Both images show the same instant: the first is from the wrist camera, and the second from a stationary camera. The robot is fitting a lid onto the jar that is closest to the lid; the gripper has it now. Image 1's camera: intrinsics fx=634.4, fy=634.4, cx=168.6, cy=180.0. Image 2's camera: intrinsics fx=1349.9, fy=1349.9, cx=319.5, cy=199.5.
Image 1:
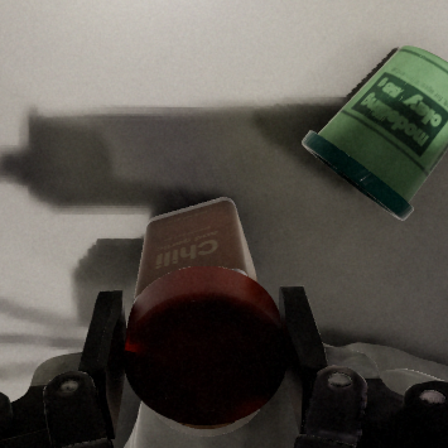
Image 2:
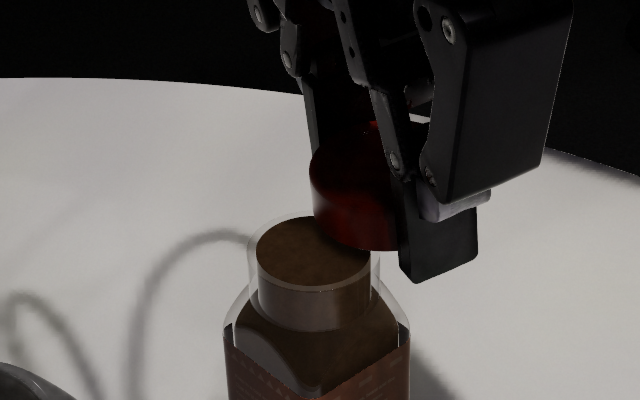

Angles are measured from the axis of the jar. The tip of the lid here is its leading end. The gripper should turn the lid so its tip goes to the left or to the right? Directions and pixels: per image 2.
So the tip goes to the left.
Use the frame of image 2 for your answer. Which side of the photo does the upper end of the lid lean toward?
The left.
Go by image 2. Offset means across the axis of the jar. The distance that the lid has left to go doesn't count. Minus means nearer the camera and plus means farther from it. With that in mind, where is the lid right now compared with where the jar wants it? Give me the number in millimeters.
+11 mm
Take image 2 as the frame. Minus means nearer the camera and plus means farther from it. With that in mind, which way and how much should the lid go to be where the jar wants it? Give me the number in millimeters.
-11 mm
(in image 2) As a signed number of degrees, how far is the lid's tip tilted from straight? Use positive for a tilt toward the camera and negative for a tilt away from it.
-2°
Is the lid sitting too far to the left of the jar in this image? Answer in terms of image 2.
No
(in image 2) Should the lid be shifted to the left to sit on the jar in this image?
Yes
